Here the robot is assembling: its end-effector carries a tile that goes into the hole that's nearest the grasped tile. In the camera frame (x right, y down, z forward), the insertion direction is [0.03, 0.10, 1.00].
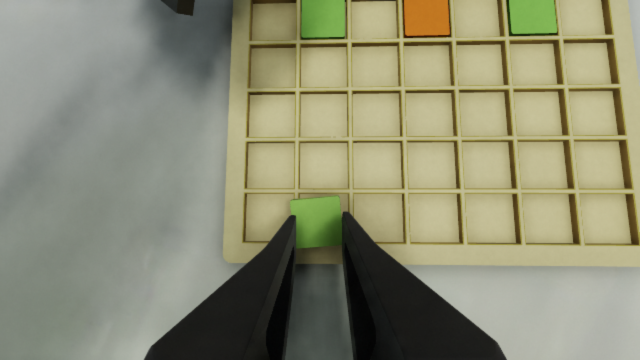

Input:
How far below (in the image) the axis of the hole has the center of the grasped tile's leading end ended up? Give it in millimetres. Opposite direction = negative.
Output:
1.3

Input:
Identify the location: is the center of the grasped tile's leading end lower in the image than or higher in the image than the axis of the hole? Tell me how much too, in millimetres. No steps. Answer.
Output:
lower, 1.3 mm

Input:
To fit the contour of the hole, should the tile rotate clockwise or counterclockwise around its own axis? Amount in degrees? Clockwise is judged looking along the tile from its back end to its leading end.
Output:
clockwise, 5°

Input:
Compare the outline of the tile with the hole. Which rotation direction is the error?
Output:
Counterclockwise

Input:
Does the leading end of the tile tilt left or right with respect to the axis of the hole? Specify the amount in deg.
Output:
Unclear from this view: probably between 26° left and 6° right. I'd look again from closer, or from another side.

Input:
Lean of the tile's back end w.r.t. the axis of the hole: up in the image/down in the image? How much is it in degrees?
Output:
Hard to tell from this view: somewhere between 6° up and 26° down. A closer look or another angle would help.

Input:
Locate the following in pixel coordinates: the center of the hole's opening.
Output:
(323, 217)

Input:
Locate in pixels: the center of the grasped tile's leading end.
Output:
(317, 220)

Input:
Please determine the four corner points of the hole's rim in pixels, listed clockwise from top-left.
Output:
(298, 193), (348, 193), (349, 242), (298, 242)

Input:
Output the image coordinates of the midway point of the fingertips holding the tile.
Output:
(319, 222)

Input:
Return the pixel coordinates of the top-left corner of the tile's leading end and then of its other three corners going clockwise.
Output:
(290, 199), (339, 194), (343, 242), (296, 246)

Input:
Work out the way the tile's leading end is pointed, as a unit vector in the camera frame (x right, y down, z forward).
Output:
[0.05, -0.09, 0.99]

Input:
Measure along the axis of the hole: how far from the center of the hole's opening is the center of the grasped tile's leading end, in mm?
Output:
Can't tell exactly when looking along the axis: roughly 0 to 7 mm. A look from the side would settle it.

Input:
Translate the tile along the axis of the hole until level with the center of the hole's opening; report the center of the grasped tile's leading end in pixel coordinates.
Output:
(317, 220)

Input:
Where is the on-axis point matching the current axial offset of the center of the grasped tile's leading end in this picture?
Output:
(323, 218)
